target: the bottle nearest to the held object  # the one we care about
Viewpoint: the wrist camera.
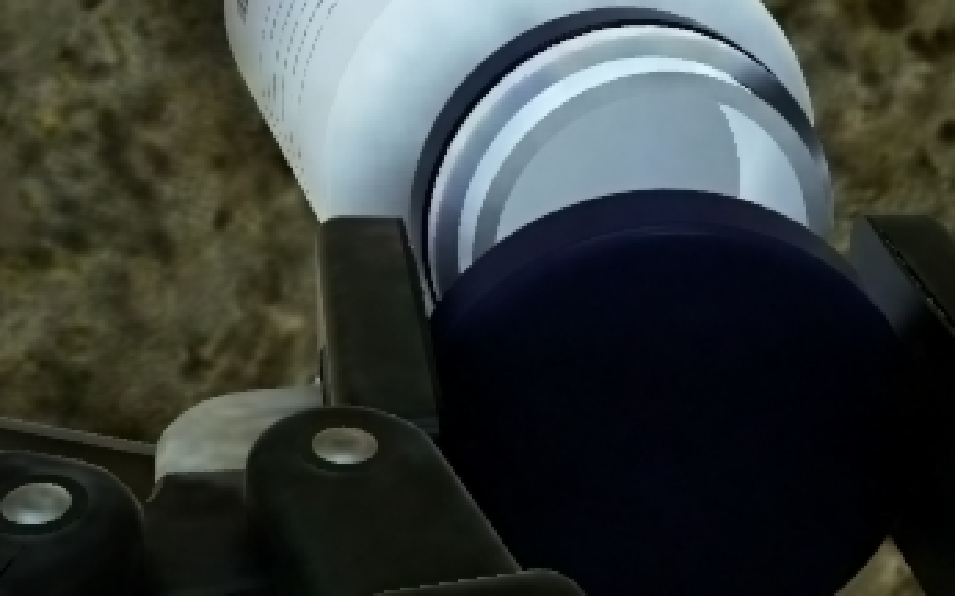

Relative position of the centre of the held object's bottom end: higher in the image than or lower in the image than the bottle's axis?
lower
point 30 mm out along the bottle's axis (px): (790, 394)
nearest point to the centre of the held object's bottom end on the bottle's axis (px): (752, 354)
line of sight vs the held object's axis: 34.9 degrees
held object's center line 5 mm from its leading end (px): (660, 446)
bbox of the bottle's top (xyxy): [471, 71, 829, 422]
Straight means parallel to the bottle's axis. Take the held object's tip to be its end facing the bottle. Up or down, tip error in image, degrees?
Up 8.0°
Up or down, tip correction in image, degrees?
Down 8.0°
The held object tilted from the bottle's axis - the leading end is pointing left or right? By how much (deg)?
right, 8.3 degrees
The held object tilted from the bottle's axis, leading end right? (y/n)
yes
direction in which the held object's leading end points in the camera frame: [0.00, -0.34, 0.94]
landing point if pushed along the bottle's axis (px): (560, 297)
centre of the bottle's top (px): (652, 249)
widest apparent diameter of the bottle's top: 373 px
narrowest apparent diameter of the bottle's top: 335 px
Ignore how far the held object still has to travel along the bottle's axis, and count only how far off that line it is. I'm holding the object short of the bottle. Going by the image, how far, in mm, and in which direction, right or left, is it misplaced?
8.3 mm, left
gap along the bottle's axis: 22.7 mm
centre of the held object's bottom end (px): (648, 408)
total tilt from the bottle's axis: 11.6 degrees
